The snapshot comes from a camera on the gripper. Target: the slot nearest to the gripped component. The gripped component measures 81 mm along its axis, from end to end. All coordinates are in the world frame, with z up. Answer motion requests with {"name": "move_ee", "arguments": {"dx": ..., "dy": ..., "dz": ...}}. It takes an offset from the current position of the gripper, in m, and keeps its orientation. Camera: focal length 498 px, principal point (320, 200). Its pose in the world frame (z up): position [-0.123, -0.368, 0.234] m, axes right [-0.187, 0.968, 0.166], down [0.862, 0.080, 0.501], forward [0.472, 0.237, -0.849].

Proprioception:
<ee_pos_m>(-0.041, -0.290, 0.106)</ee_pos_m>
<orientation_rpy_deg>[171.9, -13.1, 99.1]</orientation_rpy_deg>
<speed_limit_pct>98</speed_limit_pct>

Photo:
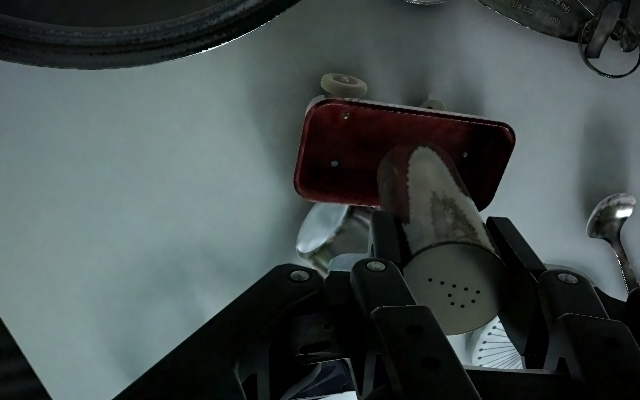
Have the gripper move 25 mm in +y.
{"name": "move_ee", "arguments": {"dx": 0.000, "dy": 0.025, "dz": 0.000}}
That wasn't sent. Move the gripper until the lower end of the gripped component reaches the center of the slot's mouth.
{"name": "move_ee", "arguments": {"dx": 0.000, "dy": 0.000, "dz": -0.012}}
